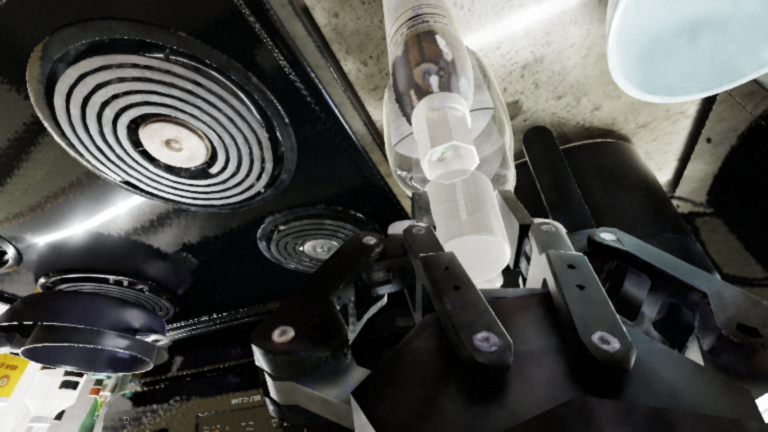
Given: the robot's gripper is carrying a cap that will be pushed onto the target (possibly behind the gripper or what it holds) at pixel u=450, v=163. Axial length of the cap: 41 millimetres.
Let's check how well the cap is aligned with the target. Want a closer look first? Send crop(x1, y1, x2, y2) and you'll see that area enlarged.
crop(340, 100, 550, 310)
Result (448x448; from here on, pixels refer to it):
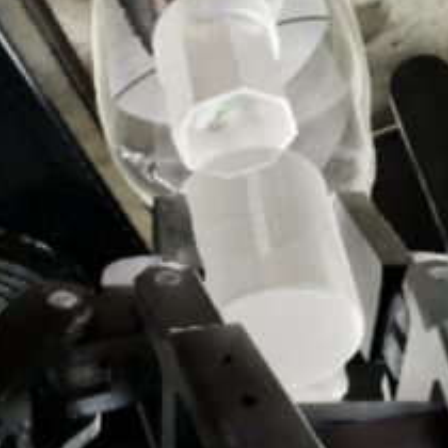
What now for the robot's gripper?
Swing the cap's rear end 9° farther from the camera, pivoting on its leading end. Move the cap 9.5 mm closer to the camera. Then slide it straight on.
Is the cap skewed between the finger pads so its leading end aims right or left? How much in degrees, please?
0°
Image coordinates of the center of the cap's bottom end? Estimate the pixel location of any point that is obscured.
(249, 207)
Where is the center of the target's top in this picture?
(235, 135)
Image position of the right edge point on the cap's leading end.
(326, 189)
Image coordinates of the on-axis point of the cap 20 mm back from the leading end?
(263, 267)
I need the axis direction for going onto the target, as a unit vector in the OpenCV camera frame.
[-0.05, -0.80, 0.60]
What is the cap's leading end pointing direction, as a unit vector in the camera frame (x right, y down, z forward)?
[0.01, -0.70, 0.72]
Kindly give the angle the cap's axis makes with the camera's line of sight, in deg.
42
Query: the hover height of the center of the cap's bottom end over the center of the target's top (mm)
14.8
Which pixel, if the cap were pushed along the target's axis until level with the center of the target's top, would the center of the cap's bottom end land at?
(239, 162)
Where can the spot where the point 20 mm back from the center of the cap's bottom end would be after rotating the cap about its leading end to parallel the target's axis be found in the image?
(265, 276)
